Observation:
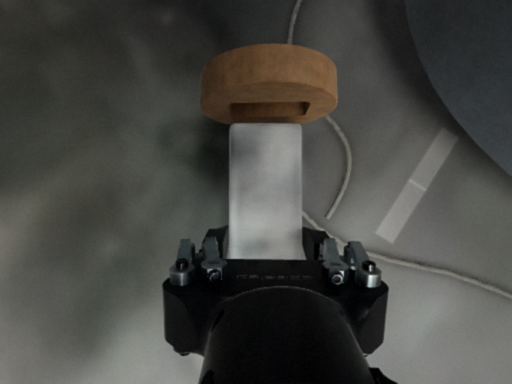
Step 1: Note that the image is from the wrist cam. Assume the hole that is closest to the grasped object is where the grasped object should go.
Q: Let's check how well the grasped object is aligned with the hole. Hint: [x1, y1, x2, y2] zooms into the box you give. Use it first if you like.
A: [150, 40, 370, 260]
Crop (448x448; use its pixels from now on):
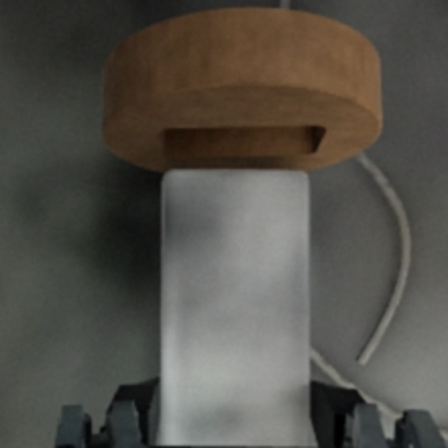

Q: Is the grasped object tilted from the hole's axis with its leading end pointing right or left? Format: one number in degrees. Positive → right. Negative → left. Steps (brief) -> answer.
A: Leading end at (235, 176)
50 mm back along its center line: (234, 303)
If it were straight, that would be at (237, 303)
The difference has a component of 3.3 px left
At about 2.56 px/mm, that's 3.3 / 2.56 = 1.3 mm
Its back end leans asin(1.3 / 50) = 1° that way, so its leading end points right
Final answer: +1

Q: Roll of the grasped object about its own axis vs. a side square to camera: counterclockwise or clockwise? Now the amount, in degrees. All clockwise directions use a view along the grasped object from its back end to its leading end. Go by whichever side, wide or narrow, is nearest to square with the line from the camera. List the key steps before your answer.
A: Across its leading end, its midline runs from (167, 176) to (302, 177)
Square to the camera, that would run from (167, 177) to (302, 176)
So it's rolled about 2° clockwise
Final answer: 2° clockwise

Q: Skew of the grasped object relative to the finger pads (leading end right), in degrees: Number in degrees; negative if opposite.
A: 0

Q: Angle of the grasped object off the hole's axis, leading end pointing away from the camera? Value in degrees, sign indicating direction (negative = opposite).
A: -1

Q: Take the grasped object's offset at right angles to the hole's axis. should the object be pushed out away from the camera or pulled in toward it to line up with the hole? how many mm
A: pulled in toward the camera, 18.1 mm

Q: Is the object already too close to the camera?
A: No

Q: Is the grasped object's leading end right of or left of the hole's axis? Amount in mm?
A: 2.5 mm left

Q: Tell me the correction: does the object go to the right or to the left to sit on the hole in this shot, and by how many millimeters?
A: To the right, 2.5 millimeters

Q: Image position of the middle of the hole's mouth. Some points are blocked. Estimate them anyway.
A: (241, 142)

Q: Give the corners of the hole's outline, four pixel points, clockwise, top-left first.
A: (155, 128), (329, 124), (314, 154), (165, 158)

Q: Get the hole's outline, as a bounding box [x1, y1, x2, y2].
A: [155, 124, 329, 158]

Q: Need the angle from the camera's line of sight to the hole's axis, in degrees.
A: 71

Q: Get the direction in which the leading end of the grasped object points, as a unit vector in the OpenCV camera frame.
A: [0.01, -1.00, 0.03]

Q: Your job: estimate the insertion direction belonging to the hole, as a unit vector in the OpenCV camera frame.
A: [-0.02, -1.00, 0.05]

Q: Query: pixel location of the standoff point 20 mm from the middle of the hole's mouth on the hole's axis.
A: (242, 197)

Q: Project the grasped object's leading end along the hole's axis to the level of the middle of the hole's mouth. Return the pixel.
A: (234, 158)
